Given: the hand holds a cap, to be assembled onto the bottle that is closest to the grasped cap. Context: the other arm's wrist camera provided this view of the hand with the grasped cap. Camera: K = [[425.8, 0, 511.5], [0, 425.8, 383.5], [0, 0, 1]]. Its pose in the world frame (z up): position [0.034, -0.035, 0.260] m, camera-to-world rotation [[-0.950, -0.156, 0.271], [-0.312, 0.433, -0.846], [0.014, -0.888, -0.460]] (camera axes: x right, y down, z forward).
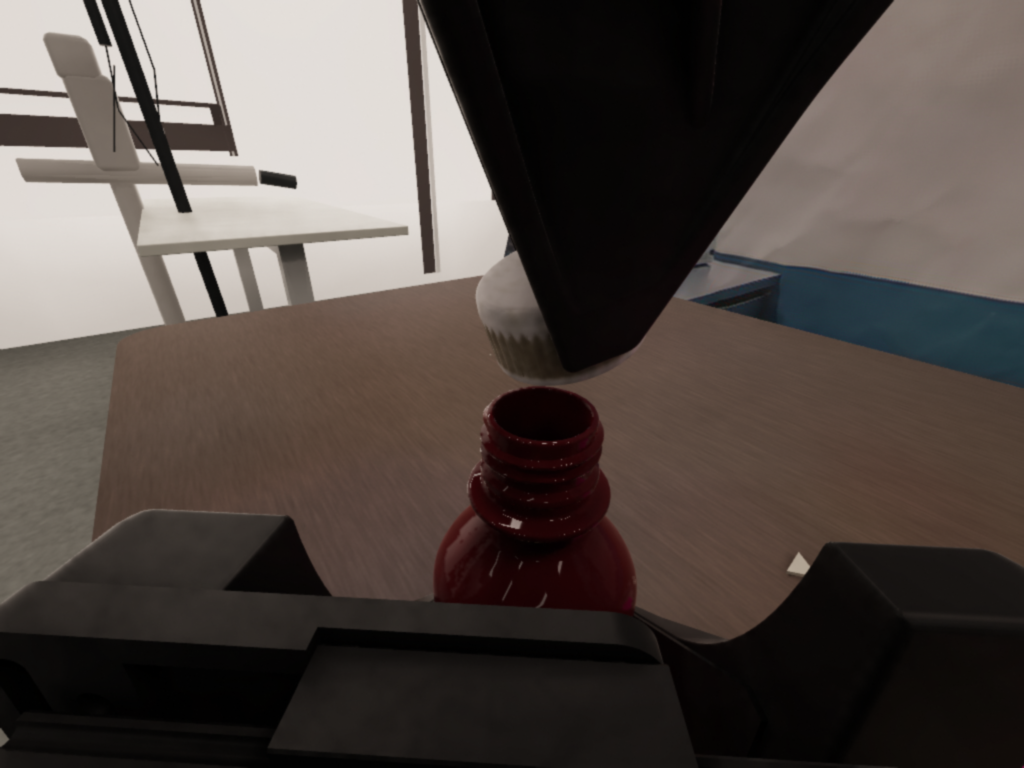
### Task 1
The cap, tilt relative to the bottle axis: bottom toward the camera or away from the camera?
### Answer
Away
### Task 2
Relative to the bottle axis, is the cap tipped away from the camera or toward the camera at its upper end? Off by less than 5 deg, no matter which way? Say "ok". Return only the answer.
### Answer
Toward
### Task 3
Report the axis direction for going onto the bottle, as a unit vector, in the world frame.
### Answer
[0.00, 0.00, -1.00]
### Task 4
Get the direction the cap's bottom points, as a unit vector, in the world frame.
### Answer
[-0.24, -0.28, -0.93]
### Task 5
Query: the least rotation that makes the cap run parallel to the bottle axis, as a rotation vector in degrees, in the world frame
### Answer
[16, -14, 0]
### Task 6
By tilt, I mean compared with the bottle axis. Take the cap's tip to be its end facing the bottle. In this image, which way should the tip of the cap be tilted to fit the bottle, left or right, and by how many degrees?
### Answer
Left, 17 degrees
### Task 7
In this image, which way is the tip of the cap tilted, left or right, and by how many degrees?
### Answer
Right, 17 degrees
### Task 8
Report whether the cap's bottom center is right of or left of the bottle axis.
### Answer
Right
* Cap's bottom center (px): x=569, y=335
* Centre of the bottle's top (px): x=542, y=411
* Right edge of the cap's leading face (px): x=648, y=320
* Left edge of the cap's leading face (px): x=497, y=349
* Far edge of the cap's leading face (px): x=565, y=298
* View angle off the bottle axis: 59 deg
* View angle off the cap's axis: 57 deg
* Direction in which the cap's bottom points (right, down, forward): [0.30, 0.74, 0.60]
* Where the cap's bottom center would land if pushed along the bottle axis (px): x=562, y=410
